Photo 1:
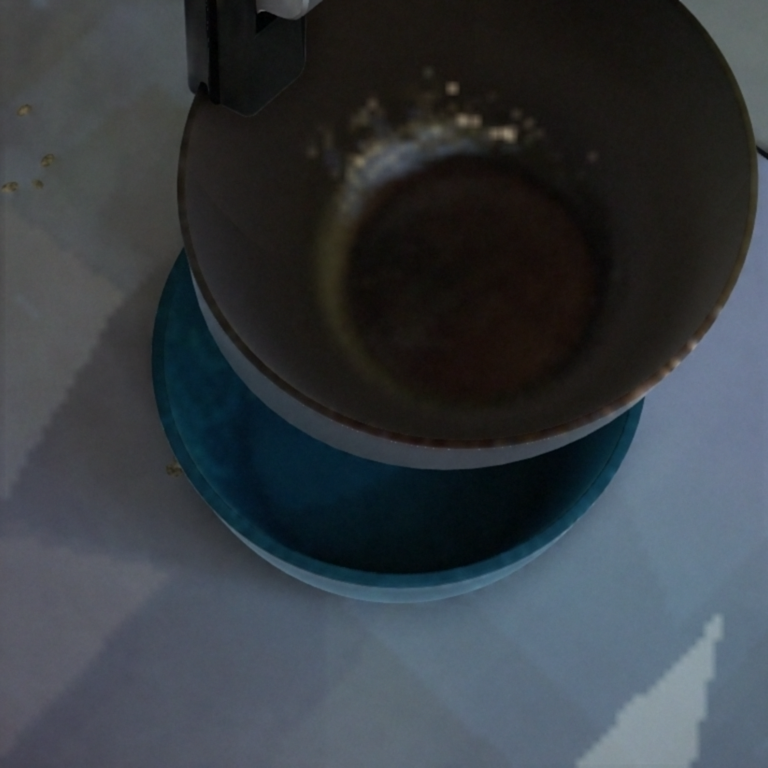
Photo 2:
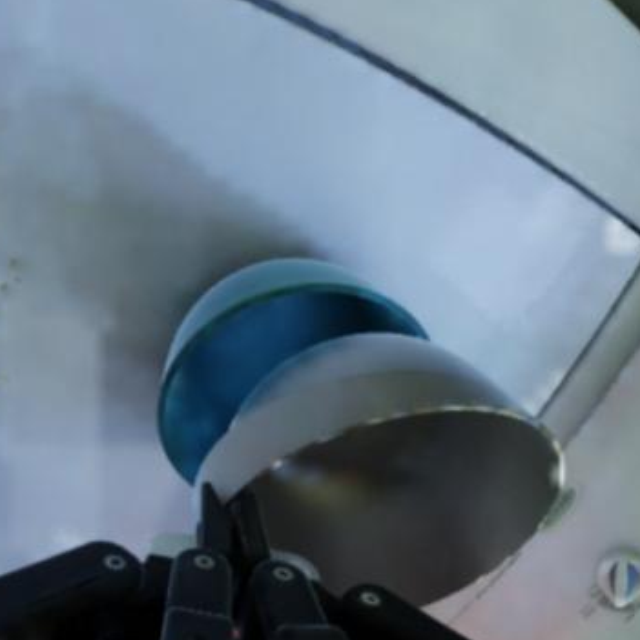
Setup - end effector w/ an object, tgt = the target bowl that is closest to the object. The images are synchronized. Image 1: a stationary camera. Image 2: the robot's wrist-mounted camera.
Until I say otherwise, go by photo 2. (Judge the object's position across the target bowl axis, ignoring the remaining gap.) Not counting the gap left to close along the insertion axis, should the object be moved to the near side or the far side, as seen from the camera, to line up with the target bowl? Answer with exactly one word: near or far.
far

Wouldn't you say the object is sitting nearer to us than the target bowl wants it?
Yes

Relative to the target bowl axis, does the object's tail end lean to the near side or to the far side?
Far side

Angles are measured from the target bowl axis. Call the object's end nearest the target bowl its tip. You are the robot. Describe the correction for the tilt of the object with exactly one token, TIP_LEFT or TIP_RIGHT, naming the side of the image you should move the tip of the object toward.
TIP_LEFT

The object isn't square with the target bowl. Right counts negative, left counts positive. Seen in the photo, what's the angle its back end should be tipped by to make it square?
-4°
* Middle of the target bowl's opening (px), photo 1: (399, 346)
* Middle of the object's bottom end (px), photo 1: (468, 283)
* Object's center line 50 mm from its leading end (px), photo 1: (465, 191)
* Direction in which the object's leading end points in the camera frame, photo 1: [0.06, 0.32, 0.95]
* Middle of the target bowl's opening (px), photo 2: (304, 415)
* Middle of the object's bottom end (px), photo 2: (347, 408)
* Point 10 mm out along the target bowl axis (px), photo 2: (310, 431)
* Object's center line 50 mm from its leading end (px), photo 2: (384, 515)
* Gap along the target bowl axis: 15.0 mm
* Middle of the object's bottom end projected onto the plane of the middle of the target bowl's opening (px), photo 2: (337, 385)
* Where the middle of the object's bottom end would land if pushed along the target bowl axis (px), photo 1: (466, 310)

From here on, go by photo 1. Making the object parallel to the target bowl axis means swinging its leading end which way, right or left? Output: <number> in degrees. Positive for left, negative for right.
3

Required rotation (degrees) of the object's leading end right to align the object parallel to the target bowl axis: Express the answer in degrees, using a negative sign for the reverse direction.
-3

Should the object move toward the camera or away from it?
toward

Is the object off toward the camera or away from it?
away
